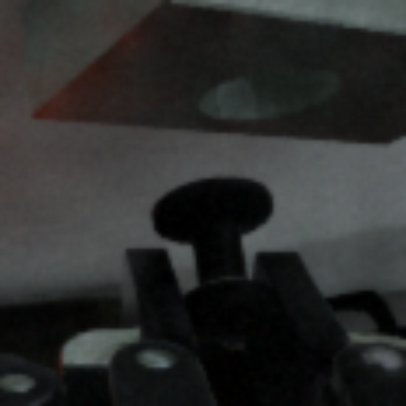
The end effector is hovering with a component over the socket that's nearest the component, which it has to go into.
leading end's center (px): x=210, y=203
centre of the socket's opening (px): x=269, y=96
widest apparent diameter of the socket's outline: 143 px
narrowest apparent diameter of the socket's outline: 46 px
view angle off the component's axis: 64 deg
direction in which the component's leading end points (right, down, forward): [-0.08, -0.92, 0.39]
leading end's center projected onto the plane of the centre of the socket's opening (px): x=198, y=103
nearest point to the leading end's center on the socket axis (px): x=282, y=196
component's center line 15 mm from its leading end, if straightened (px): x=221, y=292

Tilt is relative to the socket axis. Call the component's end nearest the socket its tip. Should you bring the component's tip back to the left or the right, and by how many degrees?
The right, 2°

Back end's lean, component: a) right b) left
a

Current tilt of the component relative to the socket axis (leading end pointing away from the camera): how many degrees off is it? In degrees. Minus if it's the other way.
12

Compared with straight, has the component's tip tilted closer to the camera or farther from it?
Farther from the camera.
